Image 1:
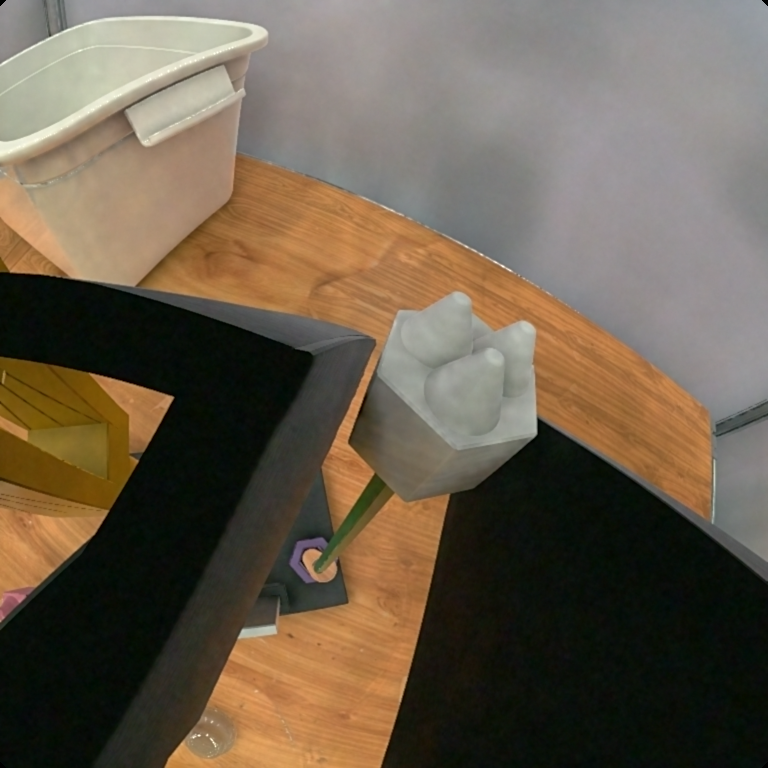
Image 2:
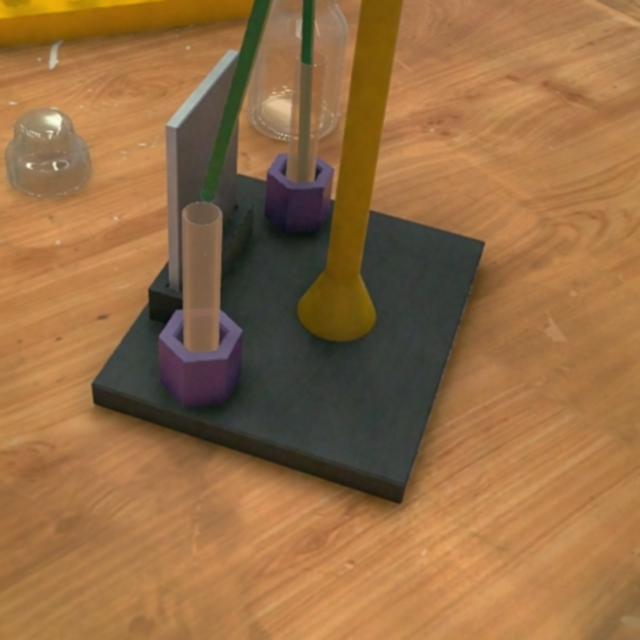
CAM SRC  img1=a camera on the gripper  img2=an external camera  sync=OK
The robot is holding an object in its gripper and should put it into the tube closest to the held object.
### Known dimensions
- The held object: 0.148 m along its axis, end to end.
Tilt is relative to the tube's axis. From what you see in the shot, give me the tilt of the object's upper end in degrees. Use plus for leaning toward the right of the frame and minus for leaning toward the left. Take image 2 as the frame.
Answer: 10°
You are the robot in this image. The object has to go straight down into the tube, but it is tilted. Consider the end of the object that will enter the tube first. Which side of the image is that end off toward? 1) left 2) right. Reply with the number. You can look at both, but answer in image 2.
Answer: 1
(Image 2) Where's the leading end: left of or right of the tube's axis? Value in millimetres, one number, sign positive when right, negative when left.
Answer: 1
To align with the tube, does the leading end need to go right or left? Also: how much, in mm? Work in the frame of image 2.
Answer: left, 1 mm
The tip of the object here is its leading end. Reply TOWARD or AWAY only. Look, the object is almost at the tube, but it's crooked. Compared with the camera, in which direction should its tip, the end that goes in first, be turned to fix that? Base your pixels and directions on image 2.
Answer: TOWARD
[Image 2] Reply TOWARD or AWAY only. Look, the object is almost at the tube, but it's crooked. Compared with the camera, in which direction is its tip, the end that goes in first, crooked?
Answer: AWAY
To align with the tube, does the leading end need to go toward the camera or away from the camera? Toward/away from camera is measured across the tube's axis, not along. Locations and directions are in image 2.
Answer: toward
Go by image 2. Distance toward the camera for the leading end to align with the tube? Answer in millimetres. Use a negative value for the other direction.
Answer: 2
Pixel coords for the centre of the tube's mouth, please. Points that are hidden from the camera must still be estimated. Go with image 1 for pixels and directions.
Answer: (322, 568)
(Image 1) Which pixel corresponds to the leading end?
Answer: (318, 569)
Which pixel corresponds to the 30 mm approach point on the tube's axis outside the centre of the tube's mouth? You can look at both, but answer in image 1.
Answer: (330, 576)
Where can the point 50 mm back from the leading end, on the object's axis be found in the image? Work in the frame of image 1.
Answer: (335, 547)
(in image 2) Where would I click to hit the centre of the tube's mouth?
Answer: (202, 213)
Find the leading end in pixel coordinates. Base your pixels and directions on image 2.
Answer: (206, 200)
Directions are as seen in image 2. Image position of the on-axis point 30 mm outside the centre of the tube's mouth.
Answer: (202, 132)
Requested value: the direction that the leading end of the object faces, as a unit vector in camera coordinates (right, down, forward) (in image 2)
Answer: [-0.28, 0.57, 0.77]
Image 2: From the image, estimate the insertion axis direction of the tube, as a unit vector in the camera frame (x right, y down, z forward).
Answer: [-0.09, 0.71, 0.70]
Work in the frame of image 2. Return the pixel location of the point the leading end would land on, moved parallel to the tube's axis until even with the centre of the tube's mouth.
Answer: (206, 209)
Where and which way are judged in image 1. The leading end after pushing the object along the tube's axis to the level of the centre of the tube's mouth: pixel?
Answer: (317, 568)
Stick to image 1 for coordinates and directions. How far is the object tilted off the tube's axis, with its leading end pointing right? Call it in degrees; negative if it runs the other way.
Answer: -2
